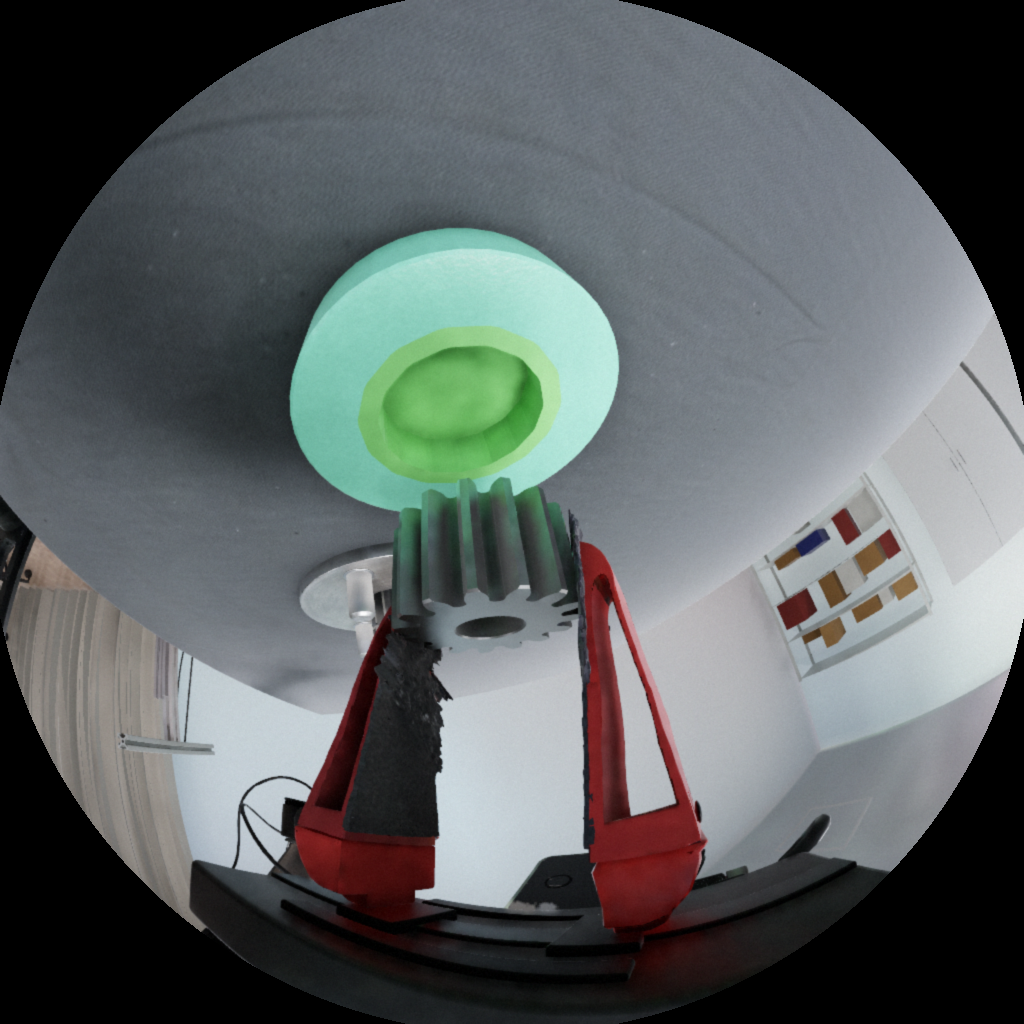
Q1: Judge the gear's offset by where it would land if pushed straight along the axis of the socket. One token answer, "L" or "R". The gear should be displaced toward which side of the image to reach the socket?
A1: R
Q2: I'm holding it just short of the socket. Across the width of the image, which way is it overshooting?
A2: To the left.
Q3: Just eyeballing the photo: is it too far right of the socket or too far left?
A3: It's too far left.
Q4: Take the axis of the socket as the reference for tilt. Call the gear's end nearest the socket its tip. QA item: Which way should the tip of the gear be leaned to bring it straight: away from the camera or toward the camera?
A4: The tip should be leaned 4.6° toward the camera.
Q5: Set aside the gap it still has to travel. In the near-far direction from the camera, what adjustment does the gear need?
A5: Move it nearer the camera.
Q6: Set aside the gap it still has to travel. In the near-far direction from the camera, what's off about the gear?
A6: It's too far from the camera.
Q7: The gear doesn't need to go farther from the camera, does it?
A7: No, it doesn't.
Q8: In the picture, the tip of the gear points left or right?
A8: right
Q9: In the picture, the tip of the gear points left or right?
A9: right
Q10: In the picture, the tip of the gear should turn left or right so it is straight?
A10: left
